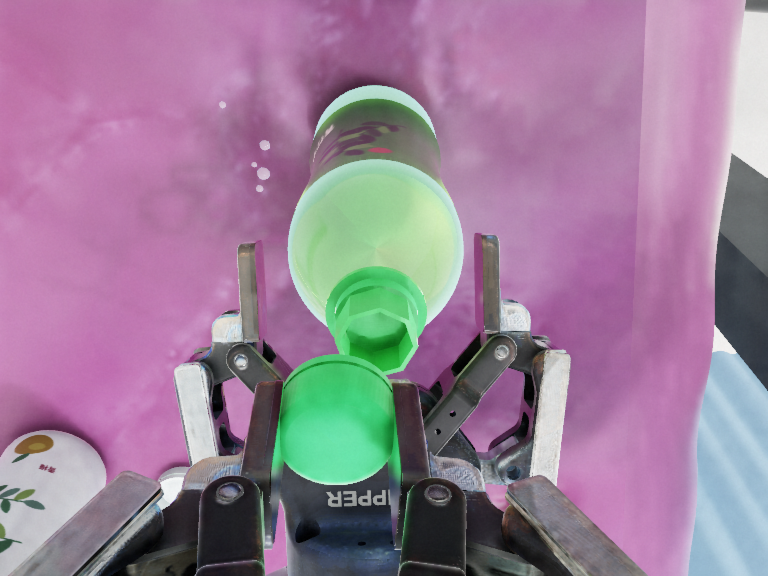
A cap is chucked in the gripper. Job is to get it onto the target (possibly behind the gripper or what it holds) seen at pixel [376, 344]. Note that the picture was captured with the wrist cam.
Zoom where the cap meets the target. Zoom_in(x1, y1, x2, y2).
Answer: zoom_in(200, 260, 490, 550)
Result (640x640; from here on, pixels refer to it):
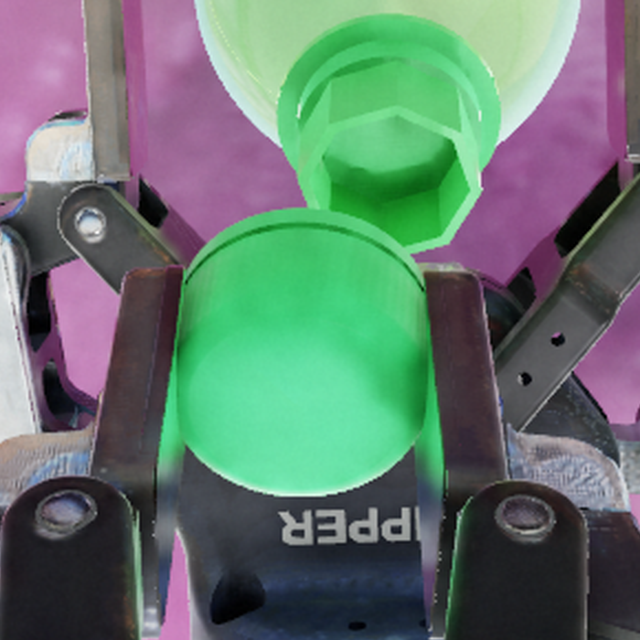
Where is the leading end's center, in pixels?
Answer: (304, 312)
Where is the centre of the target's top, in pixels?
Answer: (389, 185)
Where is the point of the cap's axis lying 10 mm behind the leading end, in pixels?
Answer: (301, 367)
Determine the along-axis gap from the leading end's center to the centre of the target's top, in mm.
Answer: 29
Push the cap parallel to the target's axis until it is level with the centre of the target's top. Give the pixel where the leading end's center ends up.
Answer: (313, 181)
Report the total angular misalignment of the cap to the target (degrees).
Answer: 1
